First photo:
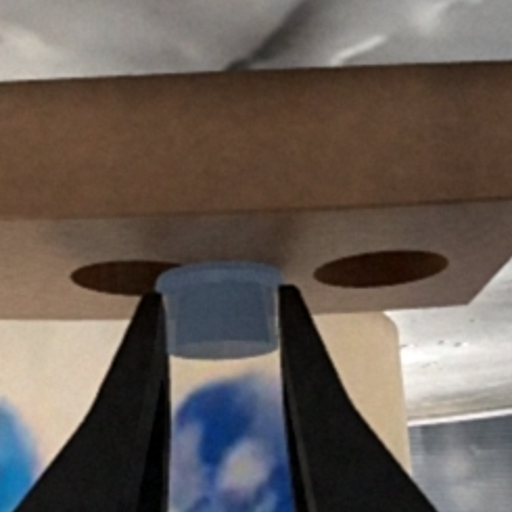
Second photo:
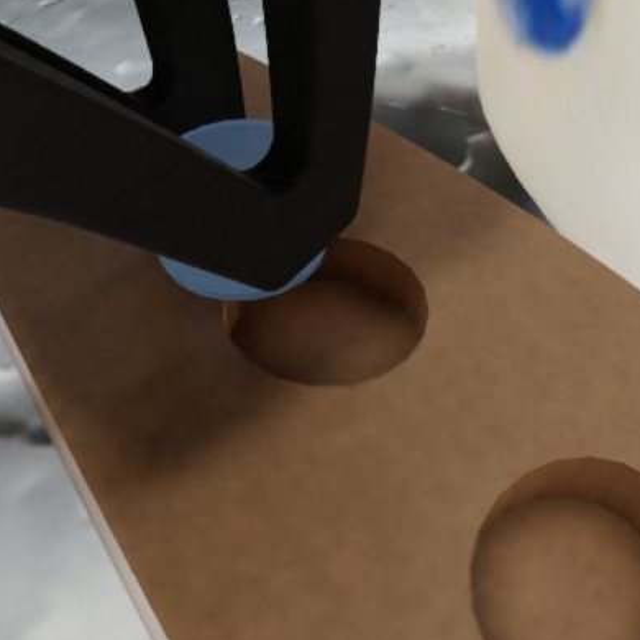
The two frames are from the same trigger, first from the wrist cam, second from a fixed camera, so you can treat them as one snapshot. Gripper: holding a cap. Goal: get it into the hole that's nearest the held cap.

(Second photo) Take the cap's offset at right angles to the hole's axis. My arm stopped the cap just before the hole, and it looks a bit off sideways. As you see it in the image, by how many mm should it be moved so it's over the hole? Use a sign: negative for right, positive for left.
-10.4 mm

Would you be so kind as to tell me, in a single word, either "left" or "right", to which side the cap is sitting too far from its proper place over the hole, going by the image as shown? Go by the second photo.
left

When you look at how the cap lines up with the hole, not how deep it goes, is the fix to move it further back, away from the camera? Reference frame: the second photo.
No

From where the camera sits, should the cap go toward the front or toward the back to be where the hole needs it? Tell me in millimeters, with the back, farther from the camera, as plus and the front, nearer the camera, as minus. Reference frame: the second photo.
-10.7 mm
